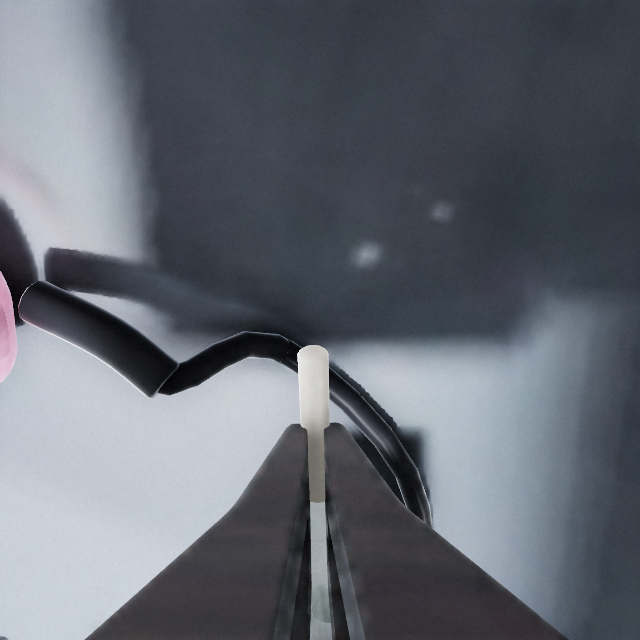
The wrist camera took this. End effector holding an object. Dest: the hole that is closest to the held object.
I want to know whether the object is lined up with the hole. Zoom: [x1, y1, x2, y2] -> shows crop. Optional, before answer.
[50, 260, 430, 640]
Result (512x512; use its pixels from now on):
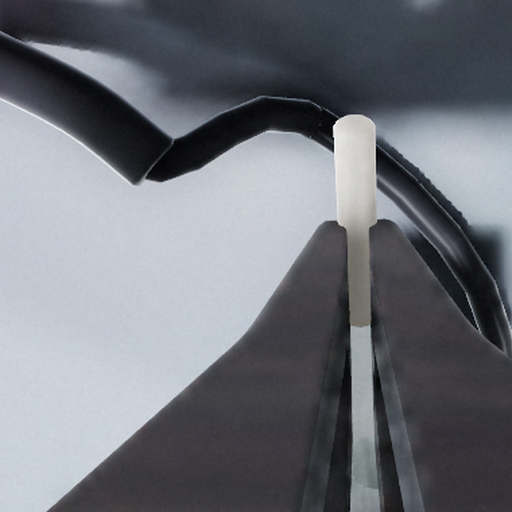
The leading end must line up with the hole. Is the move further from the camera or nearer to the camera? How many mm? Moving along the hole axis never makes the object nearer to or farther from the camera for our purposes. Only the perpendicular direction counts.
0 mm
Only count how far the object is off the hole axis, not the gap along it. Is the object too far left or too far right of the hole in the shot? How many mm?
Left, 1 mm
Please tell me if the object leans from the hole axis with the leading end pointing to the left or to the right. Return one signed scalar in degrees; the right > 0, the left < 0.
-3
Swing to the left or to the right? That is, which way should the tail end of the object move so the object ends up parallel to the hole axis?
Left
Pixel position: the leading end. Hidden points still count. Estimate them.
(360, 317)
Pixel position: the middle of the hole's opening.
(380, 460)
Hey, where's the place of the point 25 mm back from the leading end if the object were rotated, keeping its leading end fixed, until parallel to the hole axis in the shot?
(342, 146)
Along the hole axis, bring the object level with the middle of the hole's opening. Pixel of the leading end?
(375, 462)
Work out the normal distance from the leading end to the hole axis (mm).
1 mm
